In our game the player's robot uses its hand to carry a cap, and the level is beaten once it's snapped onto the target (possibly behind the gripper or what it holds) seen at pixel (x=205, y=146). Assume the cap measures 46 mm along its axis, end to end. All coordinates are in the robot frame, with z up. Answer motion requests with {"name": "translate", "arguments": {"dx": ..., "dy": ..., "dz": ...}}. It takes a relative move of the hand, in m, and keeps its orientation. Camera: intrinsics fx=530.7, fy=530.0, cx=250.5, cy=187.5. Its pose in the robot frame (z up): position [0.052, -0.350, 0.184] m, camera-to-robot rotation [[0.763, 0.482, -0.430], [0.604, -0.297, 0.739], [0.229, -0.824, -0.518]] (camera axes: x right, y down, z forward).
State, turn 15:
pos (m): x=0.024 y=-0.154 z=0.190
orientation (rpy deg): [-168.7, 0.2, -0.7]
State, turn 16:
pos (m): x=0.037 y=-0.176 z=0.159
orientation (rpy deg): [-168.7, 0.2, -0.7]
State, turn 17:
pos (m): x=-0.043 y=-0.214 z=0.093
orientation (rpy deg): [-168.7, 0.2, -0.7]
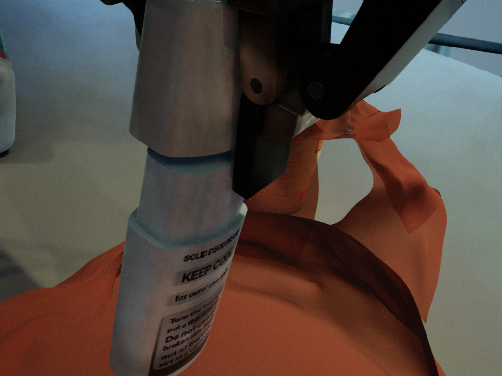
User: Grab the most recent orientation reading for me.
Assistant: [-168.7, 0.2, -0.7]
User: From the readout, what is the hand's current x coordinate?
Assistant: -0.043
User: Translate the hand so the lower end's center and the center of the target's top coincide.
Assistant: {"name": "translate", "arguments": {"dx": 0.003, "dy": 0.001, "dz": -0.006}}
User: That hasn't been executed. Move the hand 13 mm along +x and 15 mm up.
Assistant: {"name": "translate", "arguments": {"dx": 0.013, "dy": 0.000, "dz": 0.015}}
